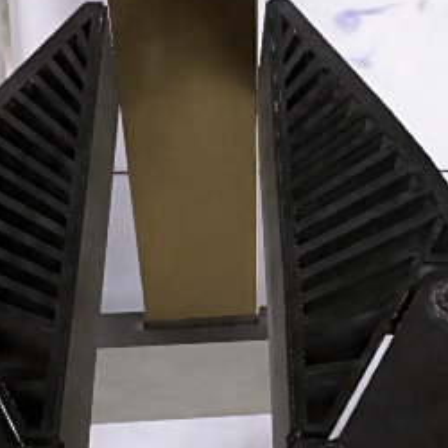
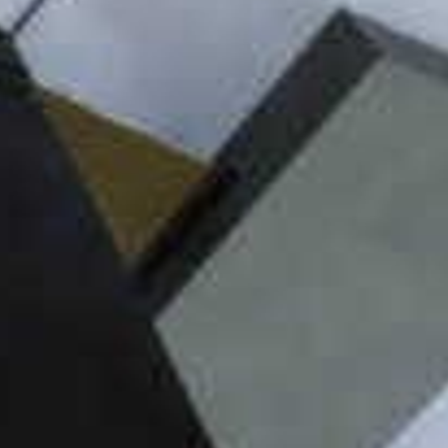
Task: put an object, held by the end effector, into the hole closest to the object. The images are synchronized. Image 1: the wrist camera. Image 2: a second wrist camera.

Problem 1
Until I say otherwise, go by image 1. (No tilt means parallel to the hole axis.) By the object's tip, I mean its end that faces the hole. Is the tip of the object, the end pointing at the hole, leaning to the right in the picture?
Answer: Yes

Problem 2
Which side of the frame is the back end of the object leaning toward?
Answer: Left

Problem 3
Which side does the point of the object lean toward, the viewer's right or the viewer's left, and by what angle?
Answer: The viewer's right, 3.9°

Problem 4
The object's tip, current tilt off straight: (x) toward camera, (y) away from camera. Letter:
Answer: x

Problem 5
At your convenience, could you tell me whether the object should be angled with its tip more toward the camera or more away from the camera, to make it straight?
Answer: Away

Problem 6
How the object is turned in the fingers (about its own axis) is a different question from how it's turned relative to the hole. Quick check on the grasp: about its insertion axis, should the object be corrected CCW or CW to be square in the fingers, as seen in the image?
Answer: CW

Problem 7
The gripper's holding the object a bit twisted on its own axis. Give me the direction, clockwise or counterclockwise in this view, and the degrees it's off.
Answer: Counterclockwise, 2.2°

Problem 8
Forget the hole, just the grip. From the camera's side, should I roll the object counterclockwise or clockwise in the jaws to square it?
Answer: clockwise
